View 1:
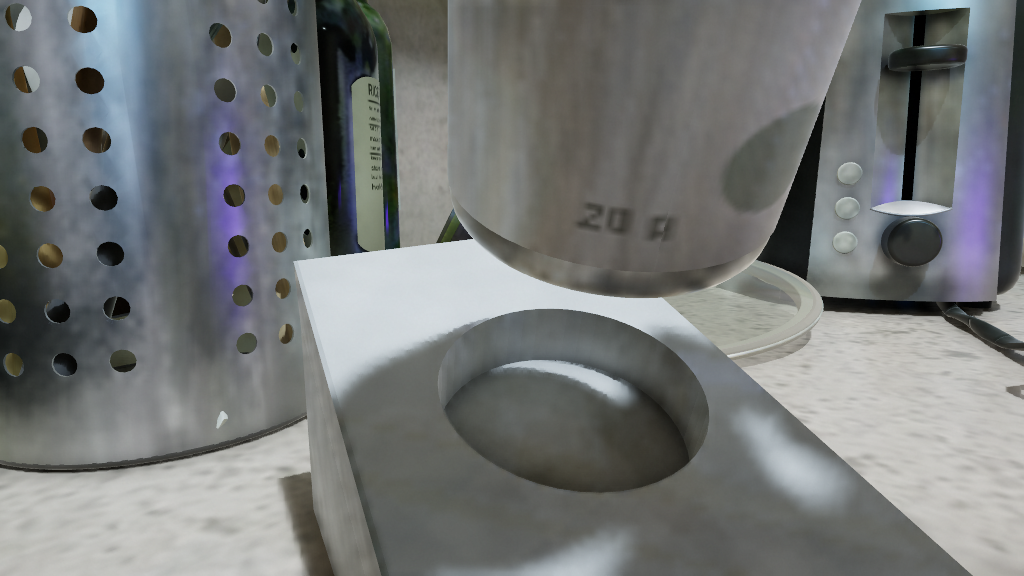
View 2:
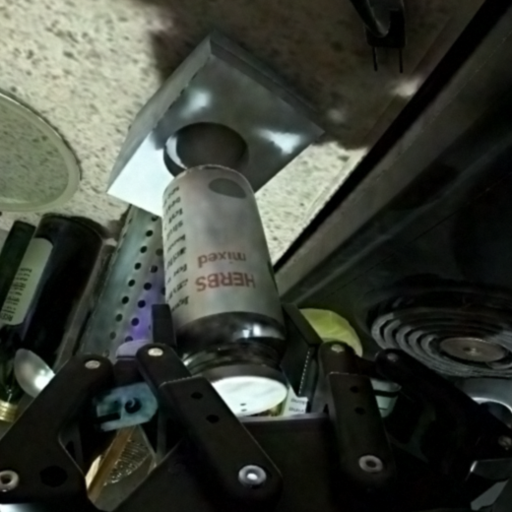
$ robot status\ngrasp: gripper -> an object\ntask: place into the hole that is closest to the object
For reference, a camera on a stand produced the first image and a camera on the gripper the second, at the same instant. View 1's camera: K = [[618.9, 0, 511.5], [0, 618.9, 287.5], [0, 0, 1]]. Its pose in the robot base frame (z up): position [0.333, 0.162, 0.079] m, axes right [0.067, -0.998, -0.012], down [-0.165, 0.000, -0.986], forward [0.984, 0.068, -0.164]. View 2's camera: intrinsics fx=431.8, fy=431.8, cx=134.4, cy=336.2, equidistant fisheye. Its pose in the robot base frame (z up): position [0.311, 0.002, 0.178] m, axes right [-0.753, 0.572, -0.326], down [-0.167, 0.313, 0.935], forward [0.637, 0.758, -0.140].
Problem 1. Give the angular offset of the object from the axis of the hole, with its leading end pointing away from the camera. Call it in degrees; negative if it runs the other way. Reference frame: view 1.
5
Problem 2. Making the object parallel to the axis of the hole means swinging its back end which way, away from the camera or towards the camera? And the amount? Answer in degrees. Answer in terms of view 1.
away, 5°
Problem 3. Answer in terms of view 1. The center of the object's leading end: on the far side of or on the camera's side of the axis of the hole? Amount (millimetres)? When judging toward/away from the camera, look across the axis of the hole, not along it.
0 mm
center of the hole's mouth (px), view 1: (572, 383)
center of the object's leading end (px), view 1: (603, 214)
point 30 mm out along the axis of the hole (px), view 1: (600, 230)
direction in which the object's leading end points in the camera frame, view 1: [-0.06, 0.79, 0.60]
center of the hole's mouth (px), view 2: (206, 157)
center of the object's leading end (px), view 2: (207, 197)
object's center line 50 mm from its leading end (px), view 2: (219, 277)
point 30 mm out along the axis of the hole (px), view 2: (207, 193)
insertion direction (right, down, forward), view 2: [0.09, -0.88, 0.46]
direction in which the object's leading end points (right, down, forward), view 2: [0.00, -0.87, 0.50]
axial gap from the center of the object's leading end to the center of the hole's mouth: 33 mm
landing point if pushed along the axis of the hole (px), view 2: (206, 156)
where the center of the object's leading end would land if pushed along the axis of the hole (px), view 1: (573, 383)
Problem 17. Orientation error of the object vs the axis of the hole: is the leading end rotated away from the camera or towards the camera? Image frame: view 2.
away
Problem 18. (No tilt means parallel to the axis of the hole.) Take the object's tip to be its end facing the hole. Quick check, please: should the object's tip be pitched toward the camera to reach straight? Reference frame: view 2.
Yes
